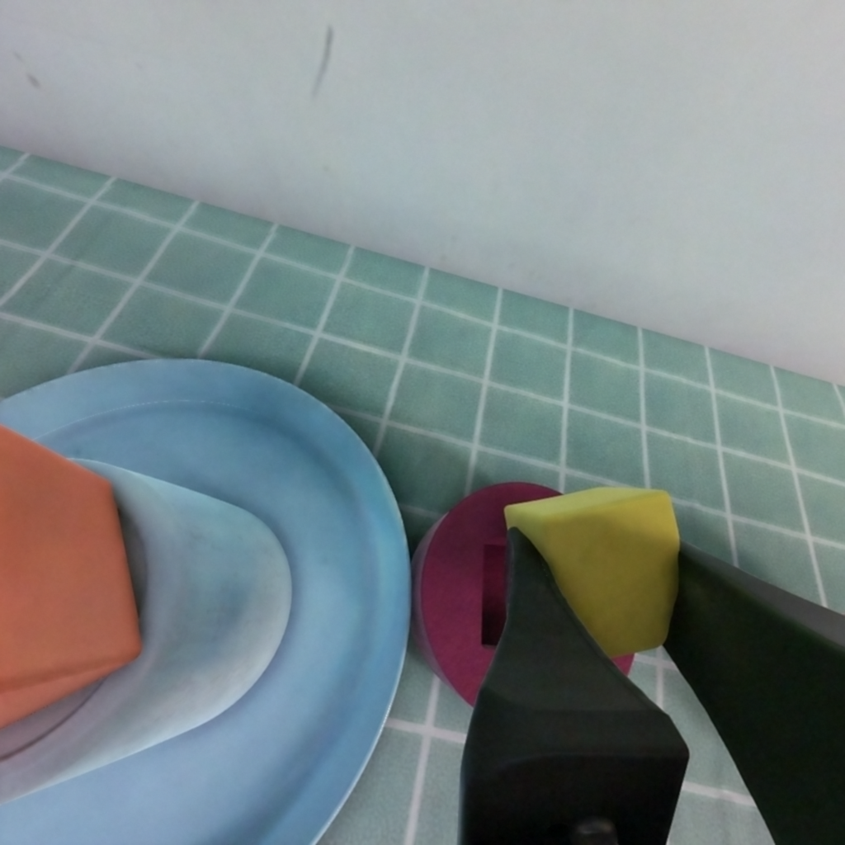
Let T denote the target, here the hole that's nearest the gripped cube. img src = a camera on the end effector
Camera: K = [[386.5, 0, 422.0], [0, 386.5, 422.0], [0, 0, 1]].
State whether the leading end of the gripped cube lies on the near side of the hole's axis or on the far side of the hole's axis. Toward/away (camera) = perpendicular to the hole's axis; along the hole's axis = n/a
Far side

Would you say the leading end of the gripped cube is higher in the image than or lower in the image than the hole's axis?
Higher

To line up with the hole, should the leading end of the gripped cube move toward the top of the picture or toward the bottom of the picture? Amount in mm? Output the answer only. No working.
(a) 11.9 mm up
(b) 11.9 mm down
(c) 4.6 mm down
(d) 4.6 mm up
b

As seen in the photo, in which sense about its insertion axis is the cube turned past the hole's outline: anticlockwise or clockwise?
anticlockwise

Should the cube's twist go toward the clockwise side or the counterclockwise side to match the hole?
clockwise

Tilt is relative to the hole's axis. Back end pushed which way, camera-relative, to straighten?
Away from the camera.

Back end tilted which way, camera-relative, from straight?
Toward the camera.

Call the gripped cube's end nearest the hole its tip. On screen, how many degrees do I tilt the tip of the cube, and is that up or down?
15°, down
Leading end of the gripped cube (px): (564, 549)
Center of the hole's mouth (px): (533, 592)
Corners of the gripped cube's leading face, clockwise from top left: (502, 503), (603, 486), (627, 595), (522, 616)
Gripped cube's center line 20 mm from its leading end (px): (596, 562)
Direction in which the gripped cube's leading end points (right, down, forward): [-0.07, 0.15, 0.99]
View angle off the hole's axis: 25°
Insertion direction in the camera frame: [-0.18, 0.41, 0.89]
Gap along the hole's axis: 18.0 mm
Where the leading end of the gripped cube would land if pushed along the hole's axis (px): (539, 555)
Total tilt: 17°
